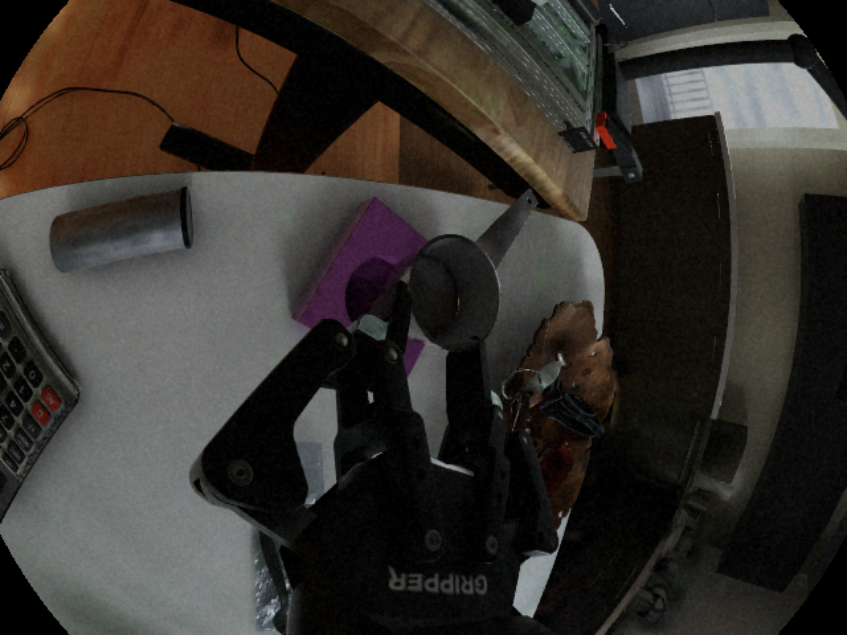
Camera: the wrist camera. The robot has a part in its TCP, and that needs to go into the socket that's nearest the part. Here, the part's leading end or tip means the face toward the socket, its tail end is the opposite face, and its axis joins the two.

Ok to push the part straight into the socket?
Not yet. Swing the part's tail end 9 deg toward the bottom of the picture and 2 deg to the far side, pivoting on its leading end. Shift the part 2 mm toward the bottom of the picture and 4 mm to the near side. Then guide it straight in.
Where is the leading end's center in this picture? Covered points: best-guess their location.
[423, 298]
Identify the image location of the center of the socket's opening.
[383, 297]
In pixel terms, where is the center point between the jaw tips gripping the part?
[431, 319]
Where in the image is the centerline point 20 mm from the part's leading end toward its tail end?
[446, 294]
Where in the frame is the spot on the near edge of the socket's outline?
[345, 292]
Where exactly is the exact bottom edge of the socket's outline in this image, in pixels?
[379, 338]
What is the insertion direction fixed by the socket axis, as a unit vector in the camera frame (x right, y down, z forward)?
[-0.57, -0.11, 0.81]
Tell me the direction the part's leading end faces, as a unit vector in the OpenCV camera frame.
[-0.55, 0.04, 0.84]
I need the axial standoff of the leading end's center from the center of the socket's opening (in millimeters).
37
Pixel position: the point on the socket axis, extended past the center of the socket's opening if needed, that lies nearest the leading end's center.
[416, 301]
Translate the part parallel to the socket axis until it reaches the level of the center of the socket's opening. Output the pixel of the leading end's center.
[389, 294]
